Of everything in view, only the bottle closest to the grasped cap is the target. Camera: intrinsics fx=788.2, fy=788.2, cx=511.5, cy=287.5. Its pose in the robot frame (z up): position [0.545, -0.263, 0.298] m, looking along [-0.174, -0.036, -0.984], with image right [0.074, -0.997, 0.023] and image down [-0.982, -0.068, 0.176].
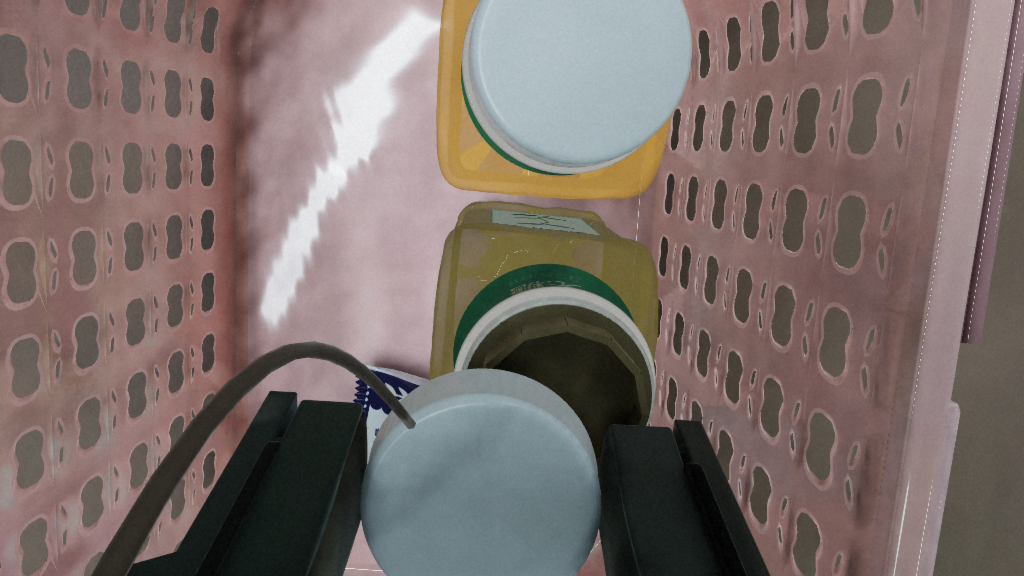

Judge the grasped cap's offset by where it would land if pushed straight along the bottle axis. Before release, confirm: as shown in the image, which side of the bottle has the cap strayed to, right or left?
Left
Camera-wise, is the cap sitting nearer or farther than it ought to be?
farther
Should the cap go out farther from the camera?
No
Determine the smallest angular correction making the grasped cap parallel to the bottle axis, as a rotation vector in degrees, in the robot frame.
[1, 1, 0]
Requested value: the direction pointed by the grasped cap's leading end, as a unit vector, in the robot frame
[0.02, -0.01, -1.00]
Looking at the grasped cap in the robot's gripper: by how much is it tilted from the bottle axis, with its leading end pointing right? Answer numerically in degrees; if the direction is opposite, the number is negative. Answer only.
1.0
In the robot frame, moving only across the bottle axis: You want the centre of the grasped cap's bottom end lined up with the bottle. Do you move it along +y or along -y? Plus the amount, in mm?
14.0 mm -y
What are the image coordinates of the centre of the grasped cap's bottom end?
(482, 477)
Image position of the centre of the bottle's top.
(561, 411)
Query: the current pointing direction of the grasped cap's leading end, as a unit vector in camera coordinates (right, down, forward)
[-0.01, -0.19, 0.98]
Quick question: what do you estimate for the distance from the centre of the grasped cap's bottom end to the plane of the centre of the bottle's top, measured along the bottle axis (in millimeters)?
14.5
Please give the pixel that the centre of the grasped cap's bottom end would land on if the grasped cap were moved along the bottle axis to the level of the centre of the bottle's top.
(483, 445)
